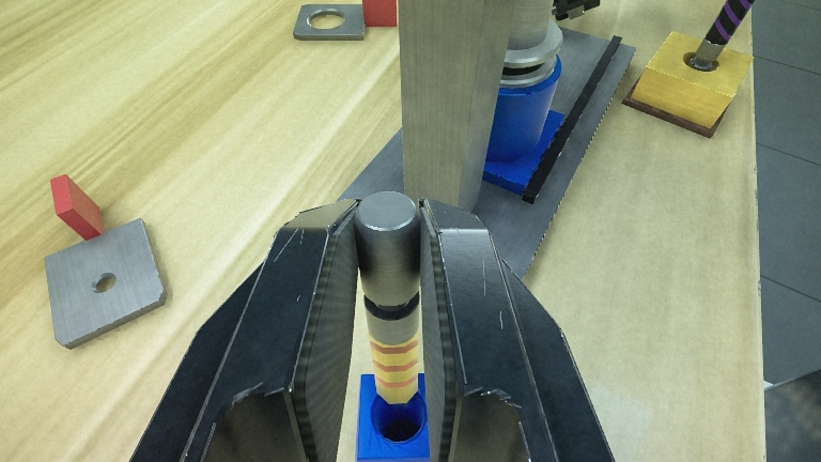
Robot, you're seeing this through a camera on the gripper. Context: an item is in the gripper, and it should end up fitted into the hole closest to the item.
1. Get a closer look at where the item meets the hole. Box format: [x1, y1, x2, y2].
[300, 262, 500, 462]
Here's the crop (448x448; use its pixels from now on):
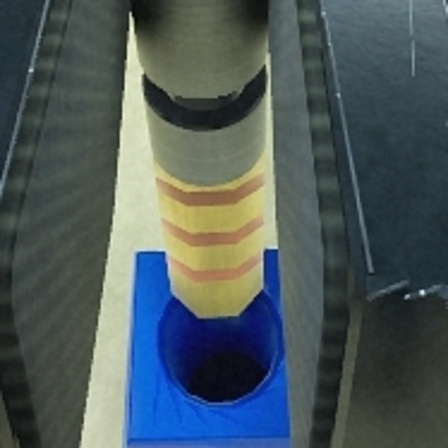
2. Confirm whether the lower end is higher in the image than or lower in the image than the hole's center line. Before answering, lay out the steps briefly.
Lower end at [216, 273], hole at [220, 339]
Gap along the axis ≈ 4.1 mm
Pushed straight in, it lands at [218, 281]
Its miss has a component of 57.4 px up in the image
Scale that way ≈ 8.25 px/mm
Offset = 57.4 / 8.25 = 7.0 mm
Final answer: higher
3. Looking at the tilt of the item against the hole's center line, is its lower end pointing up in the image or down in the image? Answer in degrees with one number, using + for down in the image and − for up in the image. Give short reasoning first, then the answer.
Lower end at [216, 273]
30 mm back along its center line: [208, 141]
If it were straight, that would be at [205, 190]
The difference has a component of 51.2 px up in the image
At about 9.47 px/mm, that's 51.2 / 9.47 = 5.4 mm
Its back end leans asin(5.4 / 30) = 10° that way, so its lower end points down in the image
Final answer: 10
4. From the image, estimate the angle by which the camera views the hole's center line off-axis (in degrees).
12 degrees
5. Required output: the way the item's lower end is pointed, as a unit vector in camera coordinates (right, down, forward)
[0.01, 0.71, 0.70]
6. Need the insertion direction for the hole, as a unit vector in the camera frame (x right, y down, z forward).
[0.01, 0.57, 0.82]
